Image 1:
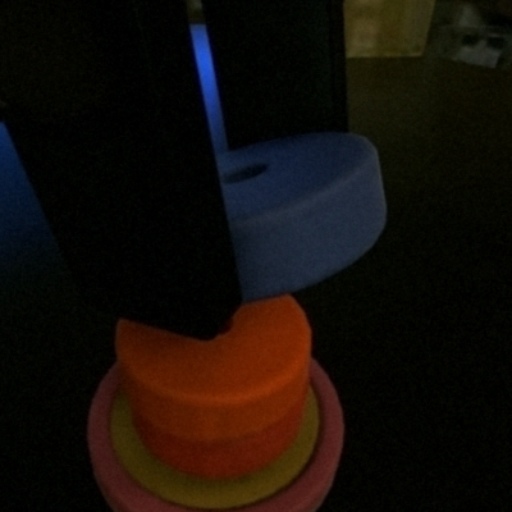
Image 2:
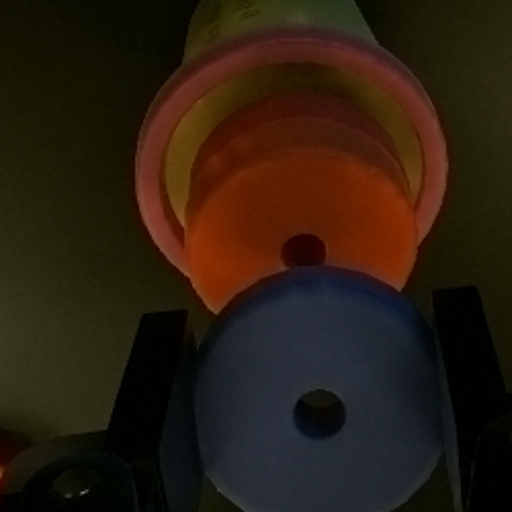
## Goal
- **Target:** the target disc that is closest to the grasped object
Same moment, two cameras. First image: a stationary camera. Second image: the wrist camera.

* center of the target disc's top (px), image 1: [215, 321]
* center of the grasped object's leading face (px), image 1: [263, 239]
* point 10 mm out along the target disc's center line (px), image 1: [215, 278]
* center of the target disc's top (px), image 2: [304, 253]
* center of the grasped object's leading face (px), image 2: [320, 384]
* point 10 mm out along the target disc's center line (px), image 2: [310, 291]
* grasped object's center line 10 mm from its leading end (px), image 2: [319, 411]
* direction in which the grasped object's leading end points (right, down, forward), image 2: [-0.05, -0.23, 0.97]
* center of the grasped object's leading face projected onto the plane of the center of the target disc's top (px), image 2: [307, 298]
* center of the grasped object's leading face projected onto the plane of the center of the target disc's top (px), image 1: [255, 339]
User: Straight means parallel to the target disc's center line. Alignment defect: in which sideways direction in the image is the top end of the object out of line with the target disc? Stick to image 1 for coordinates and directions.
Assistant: Left
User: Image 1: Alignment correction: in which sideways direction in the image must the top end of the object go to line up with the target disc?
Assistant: Right
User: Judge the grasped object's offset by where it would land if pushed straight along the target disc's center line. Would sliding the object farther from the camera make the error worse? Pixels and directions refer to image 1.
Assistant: No
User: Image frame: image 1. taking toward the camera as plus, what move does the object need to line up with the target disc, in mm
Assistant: -4.5 mm
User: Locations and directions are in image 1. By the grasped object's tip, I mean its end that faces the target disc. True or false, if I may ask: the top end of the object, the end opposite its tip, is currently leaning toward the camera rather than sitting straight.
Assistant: False
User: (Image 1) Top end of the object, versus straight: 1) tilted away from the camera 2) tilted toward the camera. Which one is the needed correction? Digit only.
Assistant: 2
